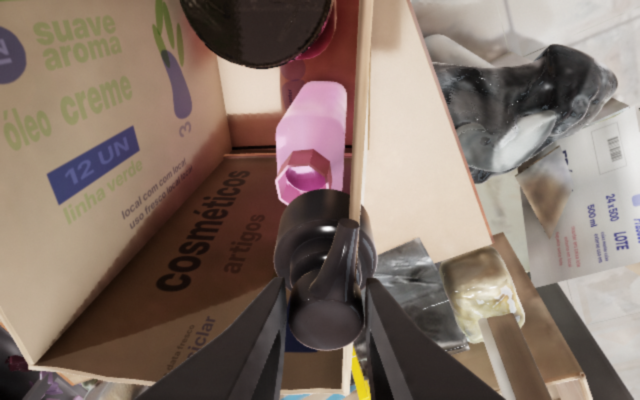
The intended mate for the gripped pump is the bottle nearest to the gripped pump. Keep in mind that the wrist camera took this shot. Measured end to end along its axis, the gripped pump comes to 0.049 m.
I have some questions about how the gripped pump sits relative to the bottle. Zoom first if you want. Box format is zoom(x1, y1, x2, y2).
zoom(150, 10, 500, 360)
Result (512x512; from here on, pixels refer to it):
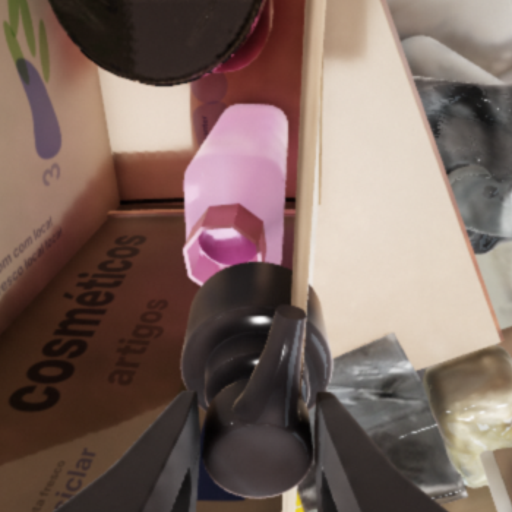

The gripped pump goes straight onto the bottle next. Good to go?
Not yet. Tilt the gripped pump's rear end 4° left and 2° away from the camera, pivoting on its leading end. Shift the gripped pump 13.6 mm left and 13.8 mm away from the camera. Then push it straight on.

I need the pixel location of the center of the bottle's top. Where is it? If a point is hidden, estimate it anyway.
(223, 261)

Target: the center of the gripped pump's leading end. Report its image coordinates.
(256, 321)

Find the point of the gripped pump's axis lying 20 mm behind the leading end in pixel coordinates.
(256, 367)

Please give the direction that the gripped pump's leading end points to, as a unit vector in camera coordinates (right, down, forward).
[0.00, -0.47, 0.88]

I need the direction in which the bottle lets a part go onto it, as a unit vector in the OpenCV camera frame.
[0.09, -0.49, 0.87]

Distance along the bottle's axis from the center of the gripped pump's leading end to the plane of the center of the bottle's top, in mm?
54.1 mm

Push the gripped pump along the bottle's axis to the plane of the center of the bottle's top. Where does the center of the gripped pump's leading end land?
(267, 234)

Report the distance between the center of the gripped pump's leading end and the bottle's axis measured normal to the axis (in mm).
19.3
